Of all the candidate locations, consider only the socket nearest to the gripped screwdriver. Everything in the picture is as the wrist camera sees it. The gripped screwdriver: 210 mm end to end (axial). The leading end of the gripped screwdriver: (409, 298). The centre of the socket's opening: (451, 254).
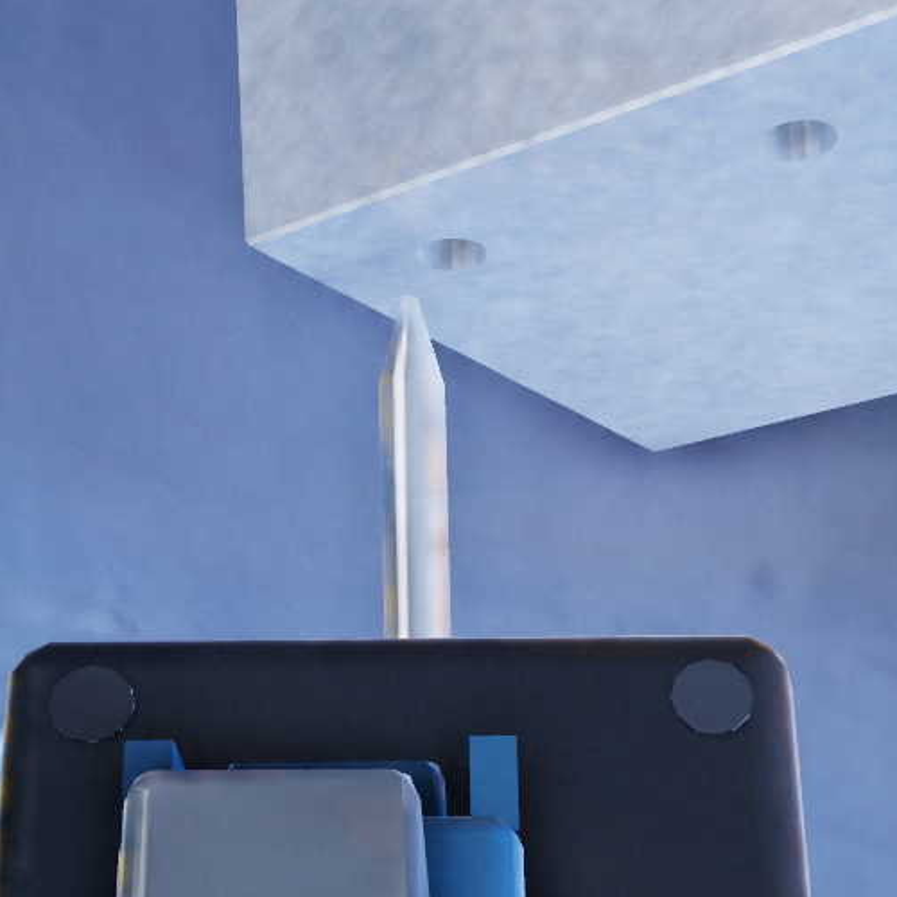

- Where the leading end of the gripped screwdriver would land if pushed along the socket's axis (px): (406, 239)
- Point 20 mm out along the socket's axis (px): (461, 464)
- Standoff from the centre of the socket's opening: 6 mm
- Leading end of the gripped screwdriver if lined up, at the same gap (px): (454, 312)
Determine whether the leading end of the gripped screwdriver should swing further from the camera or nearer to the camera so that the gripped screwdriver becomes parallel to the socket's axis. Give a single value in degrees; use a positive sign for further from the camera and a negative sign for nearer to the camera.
2
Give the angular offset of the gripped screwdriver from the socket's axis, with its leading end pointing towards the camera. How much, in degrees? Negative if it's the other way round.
2
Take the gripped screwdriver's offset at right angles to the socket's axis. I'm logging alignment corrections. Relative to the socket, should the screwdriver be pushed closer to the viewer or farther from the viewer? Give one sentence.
It should be pushed farther from the viewer.
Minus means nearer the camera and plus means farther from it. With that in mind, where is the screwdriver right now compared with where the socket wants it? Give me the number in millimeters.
-3 mm
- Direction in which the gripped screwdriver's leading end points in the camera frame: [-0.02, -1.00, 0.04]
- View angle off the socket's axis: 66 deg
